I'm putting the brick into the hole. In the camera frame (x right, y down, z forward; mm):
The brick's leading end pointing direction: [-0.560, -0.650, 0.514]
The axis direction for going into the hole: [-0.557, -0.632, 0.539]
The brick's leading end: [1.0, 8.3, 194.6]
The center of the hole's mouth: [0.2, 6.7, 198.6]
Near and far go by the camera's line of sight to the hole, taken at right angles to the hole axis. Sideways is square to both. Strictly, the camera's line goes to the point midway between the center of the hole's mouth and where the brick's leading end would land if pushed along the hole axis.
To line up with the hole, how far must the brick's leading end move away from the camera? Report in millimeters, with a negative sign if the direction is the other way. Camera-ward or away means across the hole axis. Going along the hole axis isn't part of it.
+2
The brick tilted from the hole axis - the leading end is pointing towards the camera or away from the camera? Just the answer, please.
Towards
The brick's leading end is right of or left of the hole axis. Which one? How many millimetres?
Left, 1 mm
